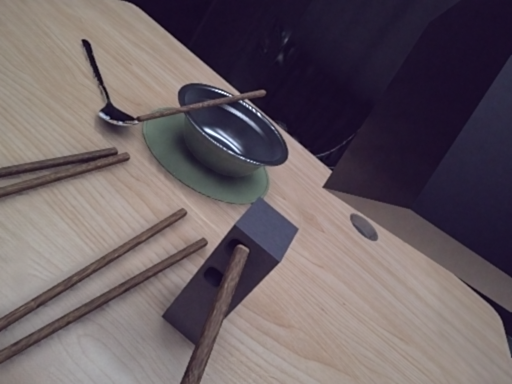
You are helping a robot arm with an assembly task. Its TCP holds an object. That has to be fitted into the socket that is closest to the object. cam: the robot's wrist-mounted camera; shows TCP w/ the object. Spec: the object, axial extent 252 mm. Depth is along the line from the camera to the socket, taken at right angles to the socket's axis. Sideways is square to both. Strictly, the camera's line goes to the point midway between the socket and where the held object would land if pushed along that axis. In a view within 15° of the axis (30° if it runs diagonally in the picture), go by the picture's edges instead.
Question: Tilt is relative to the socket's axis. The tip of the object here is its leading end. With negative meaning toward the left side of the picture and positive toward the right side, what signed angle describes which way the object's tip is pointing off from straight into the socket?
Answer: -12°
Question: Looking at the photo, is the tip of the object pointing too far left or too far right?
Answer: It's pointing too far left.
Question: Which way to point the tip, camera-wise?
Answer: Away from the camera.
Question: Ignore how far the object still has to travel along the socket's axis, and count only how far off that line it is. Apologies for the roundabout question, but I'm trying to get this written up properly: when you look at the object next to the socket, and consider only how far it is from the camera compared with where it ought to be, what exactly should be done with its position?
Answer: Move it farther from the camera
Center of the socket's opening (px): x=236, y=249
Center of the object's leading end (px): x=241, y=249
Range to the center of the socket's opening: 20.4 cm
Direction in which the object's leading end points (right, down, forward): [0.24, -0.57, 0.79]
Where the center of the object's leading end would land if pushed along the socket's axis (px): x=246, y=244
